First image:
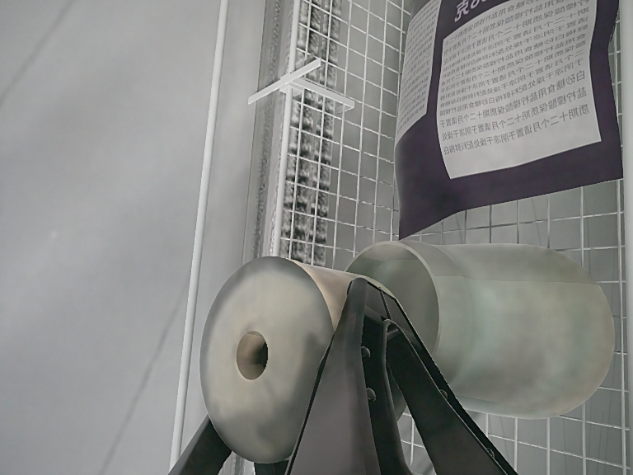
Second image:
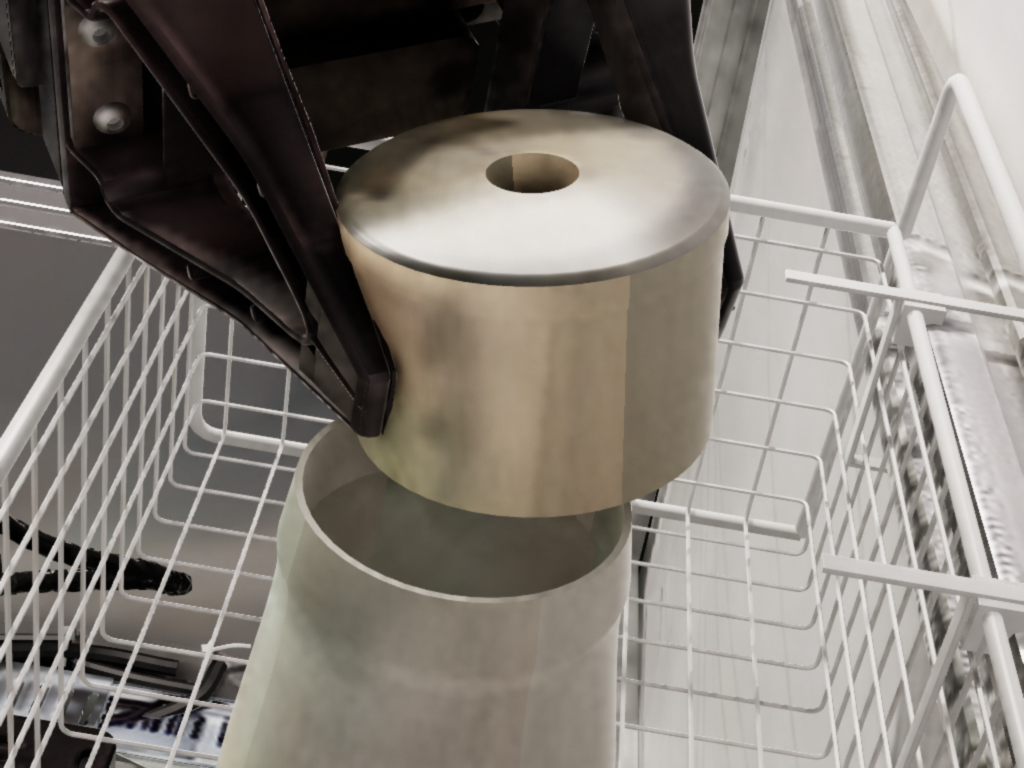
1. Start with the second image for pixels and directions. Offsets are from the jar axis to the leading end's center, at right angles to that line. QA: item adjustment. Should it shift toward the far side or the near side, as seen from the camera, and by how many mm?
Near side, 13 mm

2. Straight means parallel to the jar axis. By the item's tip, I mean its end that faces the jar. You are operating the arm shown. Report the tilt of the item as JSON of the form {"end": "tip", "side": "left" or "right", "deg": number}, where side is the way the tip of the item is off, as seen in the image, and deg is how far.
{"end": "tip", "side": "right", "deg": 10}

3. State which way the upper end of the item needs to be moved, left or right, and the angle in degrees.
Right, 10 degrees

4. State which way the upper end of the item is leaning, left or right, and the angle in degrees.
Left, 10 degrees

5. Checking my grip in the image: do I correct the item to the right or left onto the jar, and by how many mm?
Left, 7 mm

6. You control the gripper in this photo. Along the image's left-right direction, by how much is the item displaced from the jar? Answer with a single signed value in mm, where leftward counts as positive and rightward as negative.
-7 mm
